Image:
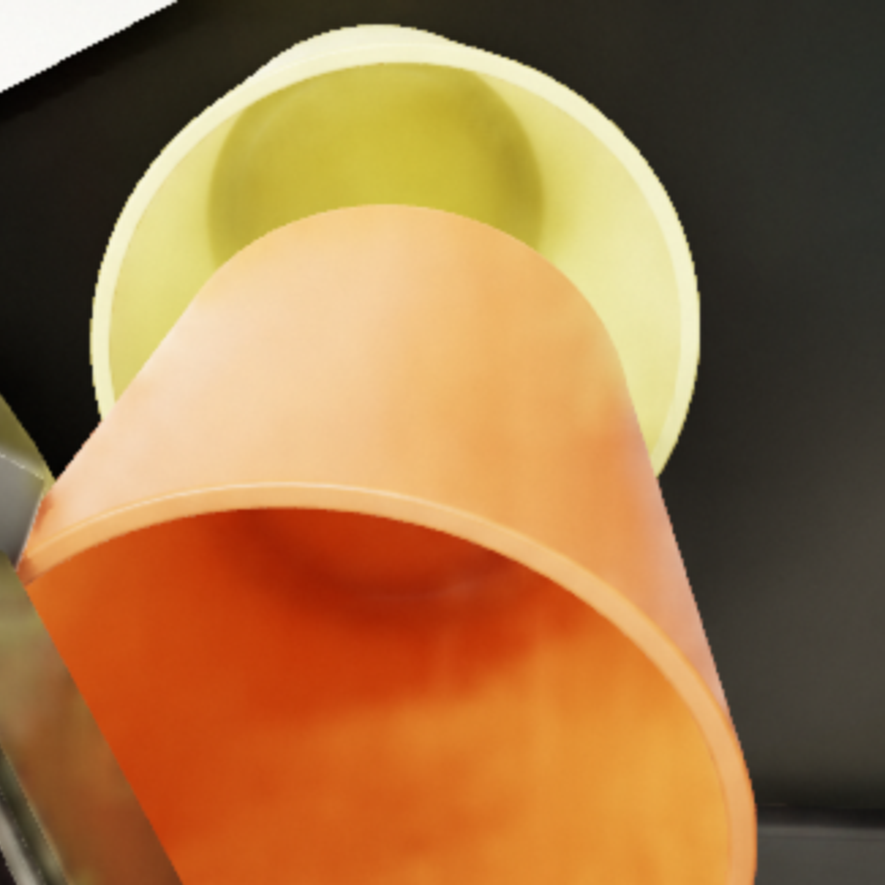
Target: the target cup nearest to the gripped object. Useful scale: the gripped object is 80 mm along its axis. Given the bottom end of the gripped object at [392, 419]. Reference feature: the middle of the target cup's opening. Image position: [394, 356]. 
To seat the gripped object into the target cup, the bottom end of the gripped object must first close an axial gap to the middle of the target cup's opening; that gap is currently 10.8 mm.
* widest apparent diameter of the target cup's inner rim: 573 px
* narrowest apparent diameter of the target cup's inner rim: 543 px
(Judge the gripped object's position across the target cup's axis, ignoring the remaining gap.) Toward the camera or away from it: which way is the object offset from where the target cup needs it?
Away
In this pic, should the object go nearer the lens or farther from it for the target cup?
Nearer
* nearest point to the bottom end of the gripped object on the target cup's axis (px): [397, 384]
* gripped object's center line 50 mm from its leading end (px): [350, 655]
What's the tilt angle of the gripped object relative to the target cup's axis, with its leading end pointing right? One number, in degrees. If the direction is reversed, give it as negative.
8.5
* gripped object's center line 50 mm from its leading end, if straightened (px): [413, 588]
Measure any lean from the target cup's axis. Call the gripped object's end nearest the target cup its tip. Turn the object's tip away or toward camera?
away
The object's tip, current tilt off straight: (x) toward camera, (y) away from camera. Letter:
x
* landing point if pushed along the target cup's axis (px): [389, 390]
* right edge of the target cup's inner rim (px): [681, 315]
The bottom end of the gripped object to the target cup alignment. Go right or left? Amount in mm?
right, 1.2 mm
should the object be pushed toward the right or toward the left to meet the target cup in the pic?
toward the right
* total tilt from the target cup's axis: 11.9°
